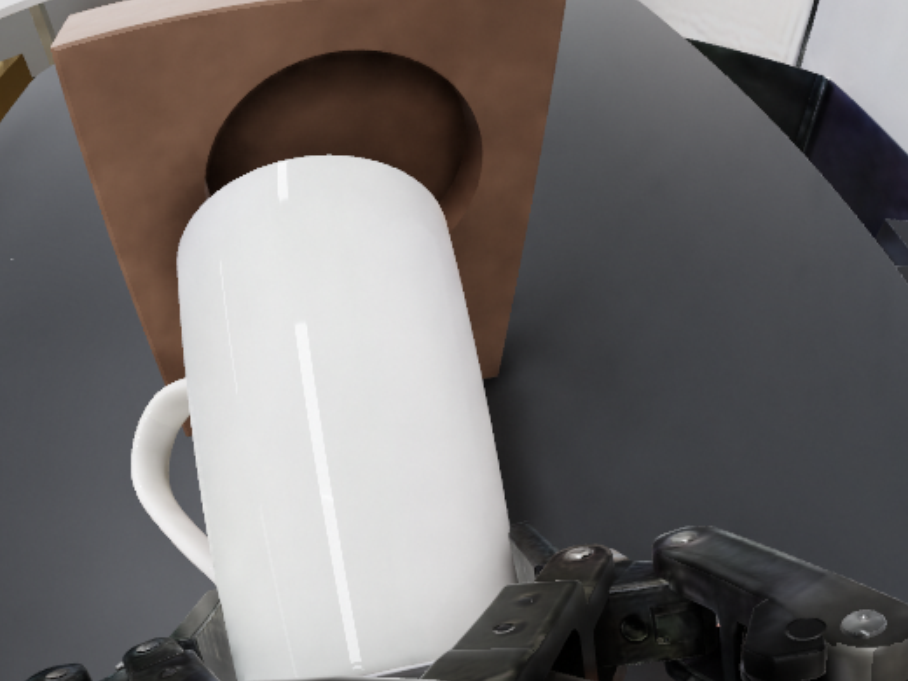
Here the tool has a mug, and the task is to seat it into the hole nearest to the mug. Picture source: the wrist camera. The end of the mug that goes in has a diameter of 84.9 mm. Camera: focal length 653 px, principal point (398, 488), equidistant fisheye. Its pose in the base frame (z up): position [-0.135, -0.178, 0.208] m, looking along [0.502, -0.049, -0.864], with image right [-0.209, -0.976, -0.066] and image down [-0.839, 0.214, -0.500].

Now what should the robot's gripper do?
Swing the mug's back end 5 degrees right and 10 degrees closer to the camera, pivoting on its leading end. Move the mug 17.3 mm right and 18.2 mm closer to the camera. Then guide it straight in.
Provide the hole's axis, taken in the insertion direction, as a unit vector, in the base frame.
[1.00, 0.04, 0.00]
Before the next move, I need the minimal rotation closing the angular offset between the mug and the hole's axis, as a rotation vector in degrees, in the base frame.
[0, 10, 4]
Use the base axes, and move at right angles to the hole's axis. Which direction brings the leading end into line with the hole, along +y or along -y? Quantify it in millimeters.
-y, 15.2 mm
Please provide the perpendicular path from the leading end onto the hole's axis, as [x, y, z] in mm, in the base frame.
[0.6, -15.2, 20.0]
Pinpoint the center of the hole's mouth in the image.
(348, 180)
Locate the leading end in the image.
(313, 256)
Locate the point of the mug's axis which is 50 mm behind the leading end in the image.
(335, 392)
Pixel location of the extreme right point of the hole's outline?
(482, 143)
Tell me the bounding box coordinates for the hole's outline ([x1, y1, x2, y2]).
[205, 51, 482, 286]
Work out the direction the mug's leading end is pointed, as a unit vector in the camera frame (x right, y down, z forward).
[-0.18, -0.92, 0.34]
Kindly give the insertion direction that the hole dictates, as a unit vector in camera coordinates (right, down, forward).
[-0.25, -0.83, 0.50]
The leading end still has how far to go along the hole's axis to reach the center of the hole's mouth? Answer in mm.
8.4 mm
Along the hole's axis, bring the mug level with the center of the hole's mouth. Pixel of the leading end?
(309, 241)
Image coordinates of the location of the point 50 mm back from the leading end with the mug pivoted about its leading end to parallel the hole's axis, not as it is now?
(344, 370)
